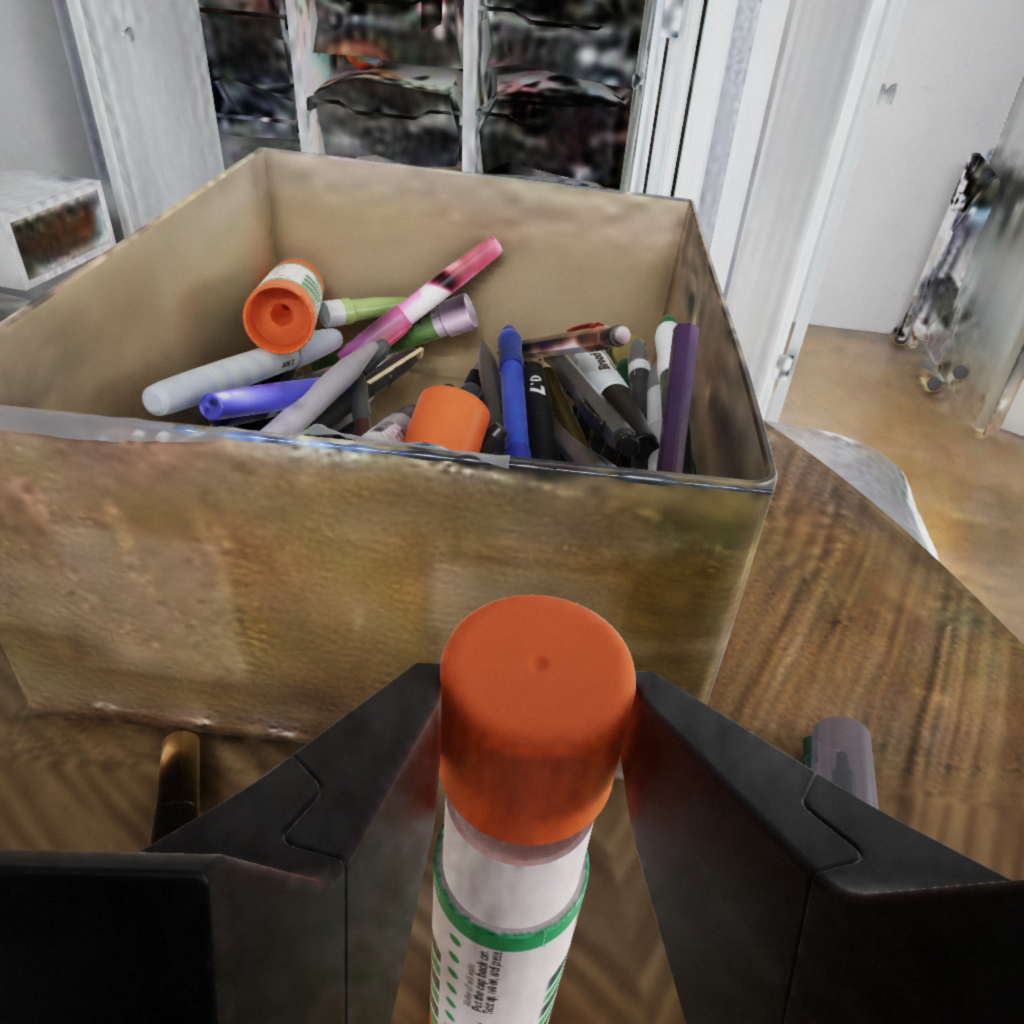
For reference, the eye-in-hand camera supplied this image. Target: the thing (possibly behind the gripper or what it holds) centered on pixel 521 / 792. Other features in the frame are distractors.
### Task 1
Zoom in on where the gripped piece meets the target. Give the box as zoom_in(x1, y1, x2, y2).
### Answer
zoom_in(350, 530, 740, 920)
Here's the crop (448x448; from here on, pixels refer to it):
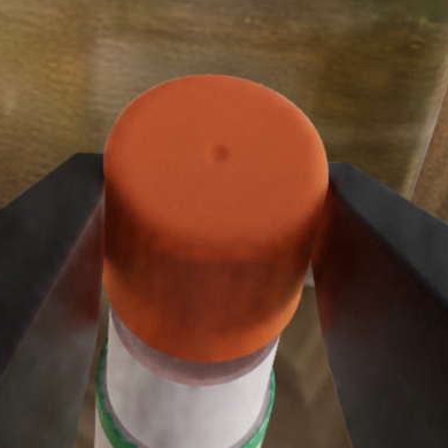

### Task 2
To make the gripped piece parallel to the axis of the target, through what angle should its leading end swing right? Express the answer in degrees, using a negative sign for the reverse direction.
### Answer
-0.7

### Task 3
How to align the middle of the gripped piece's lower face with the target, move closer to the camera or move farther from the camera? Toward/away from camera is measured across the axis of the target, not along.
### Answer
closer

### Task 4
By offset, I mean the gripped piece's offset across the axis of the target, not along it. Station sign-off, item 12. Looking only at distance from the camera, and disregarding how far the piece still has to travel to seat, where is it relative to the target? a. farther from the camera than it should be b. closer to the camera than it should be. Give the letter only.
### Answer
a

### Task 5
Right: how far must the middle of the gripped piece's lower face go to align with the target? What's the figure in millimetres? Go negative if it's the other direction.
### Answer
0.0

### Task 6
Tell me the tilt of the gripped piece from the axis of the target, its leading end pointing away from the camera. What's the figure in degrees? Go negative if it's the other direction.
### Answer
2.2

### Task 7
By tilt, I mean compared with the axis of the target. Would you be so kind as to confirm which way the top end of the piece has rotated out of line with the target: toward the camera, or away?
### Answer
Toward
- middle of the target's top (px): (197, 300)
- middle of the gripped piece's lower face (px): (202, 265)
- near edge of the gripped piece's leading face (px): (188, 361)
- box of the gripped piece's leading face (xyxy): [102, 183, 302, 363]
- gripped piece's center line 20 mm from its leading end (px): (215, 168)
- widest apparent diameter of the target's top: 176 px
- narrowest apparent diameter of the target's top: 157 px
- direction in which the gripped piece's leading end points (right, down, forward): [-0.06, 0.76, 0.64]
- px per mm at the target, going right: 7.6
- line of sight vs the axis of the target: 32.2°
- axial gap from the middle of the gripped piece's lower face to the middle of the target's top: 5.6 mm
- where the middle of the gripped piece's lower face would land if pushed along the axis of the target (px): (199, 290)
